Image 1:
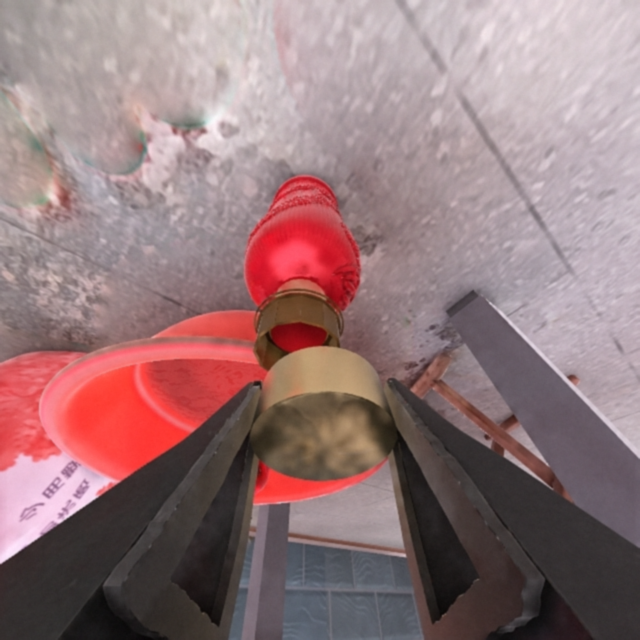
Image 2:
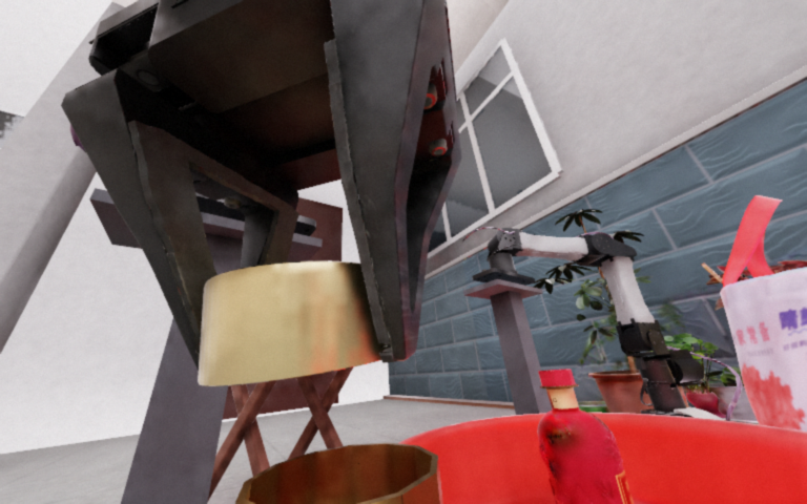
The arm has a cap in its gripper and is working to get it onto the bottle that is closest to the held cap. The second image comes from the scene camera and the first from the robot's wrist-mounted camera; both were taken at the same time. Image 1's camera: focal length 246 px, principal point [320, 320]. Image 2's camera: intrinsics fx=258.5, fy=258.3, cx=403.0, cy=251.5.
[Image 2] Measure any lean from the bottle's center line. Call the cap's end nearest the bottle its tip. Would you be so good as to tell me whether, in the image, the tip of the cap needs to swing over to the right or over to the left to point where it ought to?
It needs to swing 4° over to the left.

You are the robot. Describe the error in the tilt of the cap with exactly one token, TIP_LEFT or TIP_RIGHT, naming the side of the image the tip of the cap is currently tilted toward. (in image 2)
TIP_RIGHT

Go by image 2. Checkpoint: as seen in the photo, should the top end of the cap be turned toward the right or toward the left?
right

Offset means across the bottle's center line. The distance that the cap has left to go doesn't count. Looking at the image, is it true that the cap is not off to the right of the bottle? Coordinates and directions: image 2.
Yes

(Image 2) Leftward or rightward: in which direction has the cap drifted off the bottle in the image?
Leftward

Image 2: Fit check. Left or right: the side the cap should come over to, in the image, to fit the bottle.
Right

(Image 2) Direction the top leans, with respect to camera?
Toward the camera.

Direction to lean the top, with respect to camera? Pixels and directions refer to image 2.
Away from the camera.

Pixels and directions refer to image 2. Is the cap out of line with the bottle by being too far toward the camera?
No

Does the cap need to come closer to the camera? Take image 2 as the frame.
Yes.
